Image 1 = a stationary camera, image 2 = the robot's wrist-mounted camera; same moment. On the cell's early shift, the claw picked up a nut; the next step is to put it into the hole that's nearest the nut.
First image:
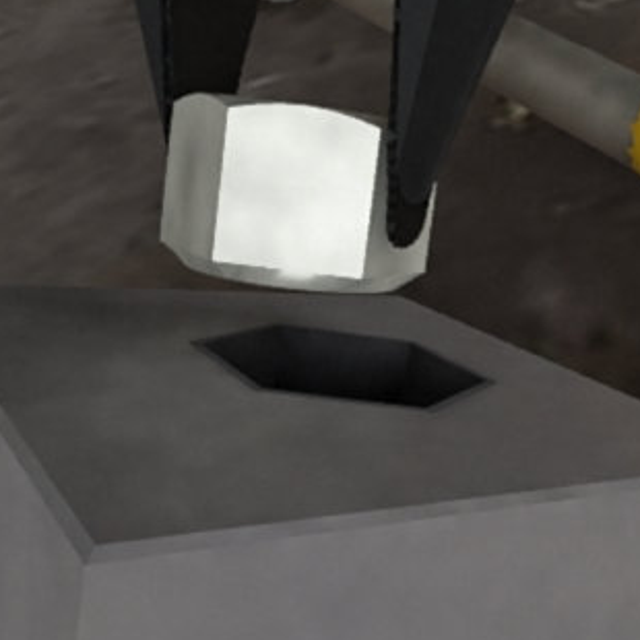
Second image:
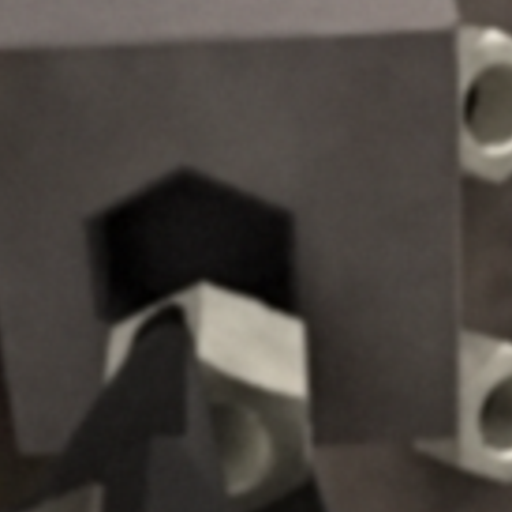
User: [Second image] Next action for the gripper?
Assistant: Swing the nut's rear end 3° toward the camera, pivoting on its leading end. Move the nut 2.6 mm left and 8.0 mm toward the camera. Then push it straight in.
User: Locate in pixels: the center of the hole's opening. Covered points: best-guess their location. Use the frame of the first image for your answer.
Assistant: (346, 362)
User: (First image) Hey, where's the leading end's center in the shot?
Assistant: (292, 273)
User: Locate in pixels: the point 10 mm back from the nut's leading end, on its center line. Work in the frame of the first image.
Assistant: (305, 157)
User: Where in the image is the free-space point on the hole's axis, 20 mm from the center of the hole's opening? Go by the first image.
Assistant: (382, 116)
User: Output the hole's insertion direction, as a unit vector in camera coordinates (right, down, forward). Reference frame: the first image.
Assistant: [-0.16, 0.97, 0.17]
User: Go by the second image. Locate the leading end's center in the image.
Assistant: (211, 359)
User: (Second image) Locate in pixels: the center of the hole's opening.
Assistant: (192, 266)
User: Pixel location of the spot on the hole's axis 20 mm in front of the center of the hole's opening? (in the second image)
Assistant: (184, 382)
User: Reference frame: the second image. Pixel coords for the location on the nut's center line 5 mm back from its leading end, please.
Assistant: (210, 390)
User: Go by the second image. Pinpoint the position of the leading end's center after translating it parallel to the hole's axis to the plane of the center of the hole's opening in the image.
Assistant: (213, 329)
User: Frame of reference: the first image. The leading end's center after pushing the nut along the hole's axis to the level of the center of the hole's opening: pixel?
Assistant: (283, 335)
